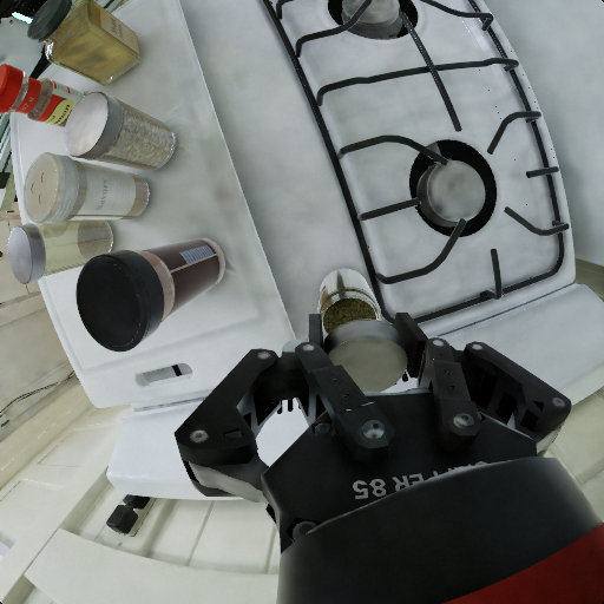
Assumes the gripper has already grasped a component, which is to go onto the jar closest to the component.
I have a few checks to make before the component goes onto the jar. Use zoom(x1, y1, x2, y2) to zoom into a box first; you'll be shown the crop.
zoom(270, 270, 440, 440)
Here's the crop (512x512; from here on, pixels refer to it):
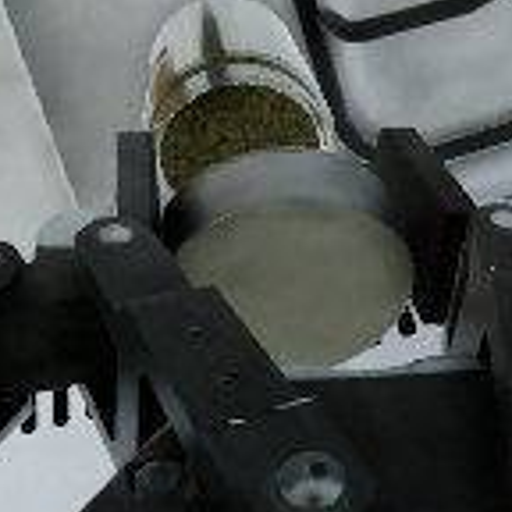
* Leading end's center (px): [276, 246]
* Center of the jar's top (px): [241, 166]
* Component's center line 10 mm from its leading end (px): [283, 285]
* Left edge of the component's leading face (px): [152, 268]
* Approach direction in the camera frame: [0.10, -0.28, 0.95]
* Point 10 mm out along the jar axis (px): [244, 184]
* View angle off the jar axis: 21.2°
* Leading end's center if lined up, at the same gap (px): [251, 231]
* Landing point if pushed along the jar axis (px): [262, 179]

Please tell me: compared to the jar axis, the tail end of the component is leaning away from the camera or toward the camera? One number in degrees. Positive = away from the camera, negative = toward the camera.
17.2

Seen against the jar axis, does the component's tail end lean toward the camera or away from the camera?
Away

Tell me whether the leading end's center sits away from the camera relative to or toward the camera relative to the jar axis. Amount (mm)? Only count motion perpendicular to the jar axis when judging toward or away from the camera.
3.9 mm away

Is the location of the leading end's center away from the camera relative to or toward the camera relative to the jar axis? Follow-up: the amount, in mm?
3.9 mm away
